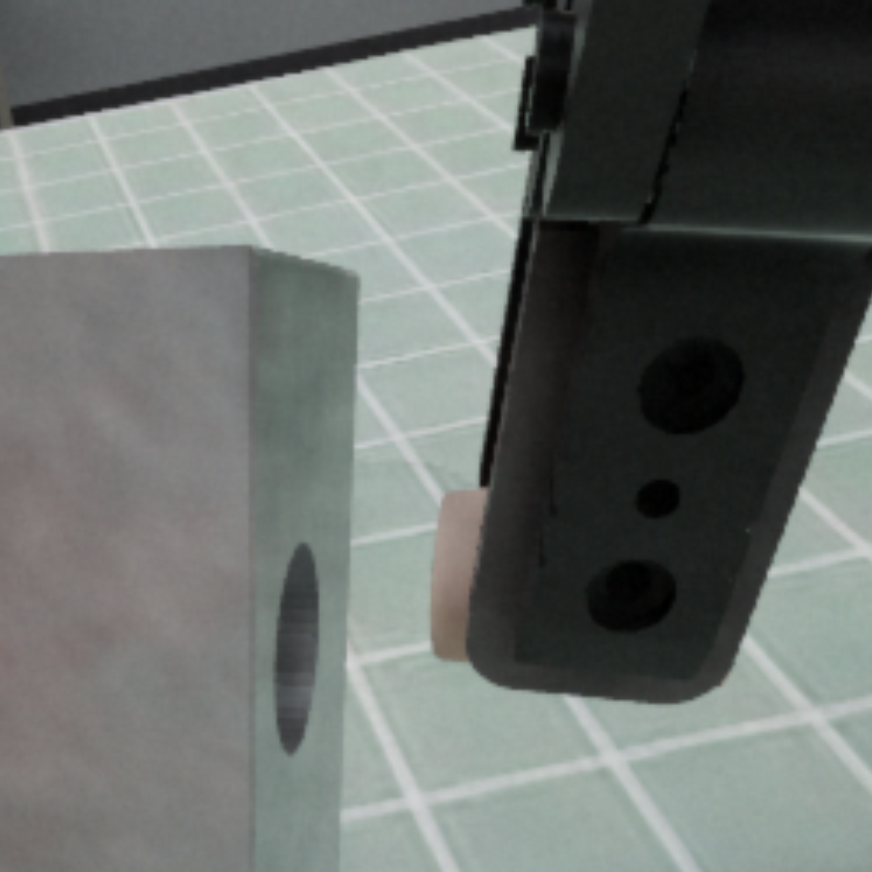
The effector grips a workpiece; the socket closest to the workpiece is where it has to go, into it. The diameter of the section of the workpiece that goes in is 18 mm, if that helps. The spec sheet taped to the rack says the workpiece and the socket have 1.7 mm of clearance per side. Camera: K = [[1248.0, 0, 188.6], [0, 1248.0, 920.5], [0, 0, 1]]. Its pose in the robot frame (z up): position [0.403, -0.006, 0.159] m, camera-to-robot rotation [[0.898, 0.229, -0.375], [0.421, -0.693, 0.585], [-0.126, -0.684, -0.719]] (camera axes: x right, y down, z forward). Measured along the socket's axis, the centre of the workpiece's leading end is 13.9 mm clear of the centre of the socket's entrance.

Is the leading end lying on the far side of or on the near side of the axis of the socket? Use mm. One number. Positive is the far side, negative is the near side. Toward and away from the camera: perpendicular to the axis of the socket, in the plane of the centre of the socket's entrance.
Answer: -1.1

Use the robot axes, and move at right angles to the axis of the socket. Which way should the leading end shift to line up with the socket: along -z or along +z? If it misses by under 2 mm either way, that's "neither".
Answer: -z

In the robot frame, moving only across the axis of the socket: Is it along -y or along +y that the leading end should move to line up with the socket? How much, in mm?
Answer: -y, 3.4 mm

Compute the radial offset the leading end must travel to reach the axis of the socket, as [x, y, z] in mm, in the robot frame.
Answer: [0.6, -3.4, -7.1]

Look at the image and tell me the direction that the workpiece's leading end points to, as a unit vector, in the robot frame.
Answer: [-0.98, -0.18, -0.02]

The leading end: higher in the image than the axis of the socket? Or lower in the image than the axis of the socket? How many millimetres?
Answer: higher, 7.8 mm

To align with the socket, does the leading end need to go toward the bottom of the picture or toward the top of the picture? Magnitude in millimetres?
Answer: down, 7.8 mm

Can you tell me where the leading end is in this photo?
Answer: (439, 576)

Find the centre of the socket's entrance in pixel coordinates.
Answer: (298, 650)

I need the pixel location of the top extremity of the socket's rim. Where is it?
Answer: (304, 542)

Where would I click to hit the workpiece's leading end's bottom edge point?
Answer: (434, 660)

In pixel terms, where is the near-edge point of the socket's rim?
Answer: (275, 653)

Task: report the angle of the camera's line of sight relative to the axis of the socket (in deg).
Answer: 78 degrees

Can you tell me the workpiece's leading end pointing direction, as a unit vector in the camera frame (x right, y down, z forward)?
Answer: [-0.96, -0.09, 0.28]

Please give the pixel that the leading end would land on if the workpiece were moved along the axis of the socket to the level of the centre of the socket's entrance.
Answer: (300, 572)

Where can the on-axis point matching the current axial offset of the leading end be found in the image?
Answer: (434, 657)
